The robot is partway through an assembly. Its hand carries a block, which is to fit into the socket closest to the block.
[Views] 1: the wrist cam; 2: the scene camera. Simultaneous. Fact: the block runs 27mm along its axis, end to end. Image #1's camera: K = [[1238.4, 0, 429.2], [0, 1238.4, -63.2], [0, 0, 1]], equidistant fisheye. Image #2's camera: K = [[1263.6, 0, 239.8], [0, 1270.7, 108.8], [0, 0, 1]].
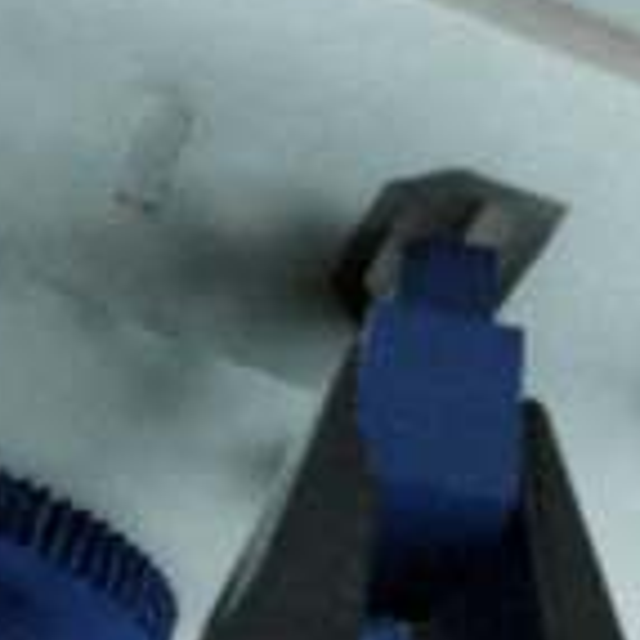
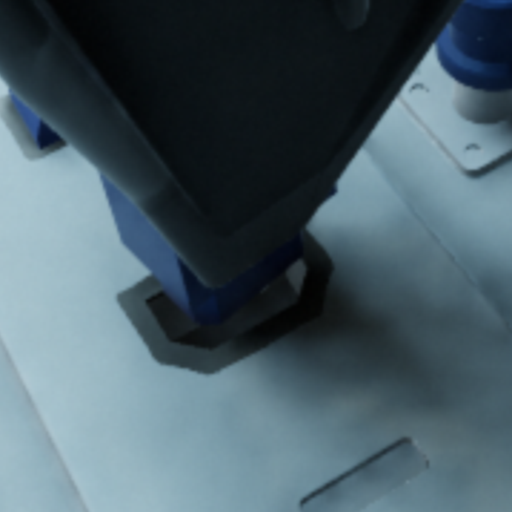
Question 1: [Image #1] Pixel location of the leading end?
[433, 302]
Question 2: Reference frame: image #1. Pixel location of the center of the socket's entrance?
[434, 264]
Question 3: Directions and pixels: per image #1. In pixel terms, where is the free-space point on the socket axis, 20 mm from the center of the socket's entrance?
[412, 443]
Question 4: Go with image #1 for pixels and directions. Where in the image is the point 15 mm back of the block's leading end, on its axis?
[417, 436]
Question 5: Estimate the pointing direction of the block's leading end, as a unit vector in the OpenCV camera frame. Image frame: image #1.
[0.09, -0.50, 0.86]
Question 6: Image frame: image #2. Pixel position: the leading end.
[240, 267]
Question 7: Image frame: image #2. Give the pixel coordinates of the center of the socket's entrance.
[233, 293]
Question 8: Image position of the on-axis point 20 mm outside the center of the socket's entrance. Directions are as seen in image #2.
[213, 194]
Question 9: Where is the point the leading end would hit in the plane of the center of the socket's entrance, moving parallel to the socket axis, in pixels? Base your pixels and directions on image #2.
[242, 281]
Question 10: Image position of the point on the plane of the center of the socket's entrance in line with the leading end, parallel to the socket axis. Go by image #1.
[436, 278]
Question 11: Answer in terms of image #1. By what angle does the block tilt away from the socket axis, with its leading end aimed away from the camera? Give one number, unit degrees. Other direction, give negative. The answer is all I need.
0.7
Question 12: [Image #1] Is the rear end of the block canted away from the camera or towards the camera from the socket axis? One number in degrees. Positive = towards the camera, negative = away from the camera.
0.7
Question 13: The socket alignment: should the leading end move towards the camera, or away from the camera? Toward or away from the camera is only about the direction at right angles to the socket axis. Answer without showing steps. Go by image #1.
towards
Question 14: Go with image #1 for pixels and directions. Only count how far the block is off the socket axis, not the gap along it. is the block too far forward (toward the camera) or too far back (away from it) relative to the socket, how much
too far back, 1.9 mm
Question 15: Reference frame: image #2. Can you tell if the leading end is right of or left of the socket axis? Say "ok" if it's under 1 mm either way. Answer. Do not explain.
right
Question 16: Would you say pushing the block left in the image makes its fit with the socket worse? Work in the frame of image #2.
No
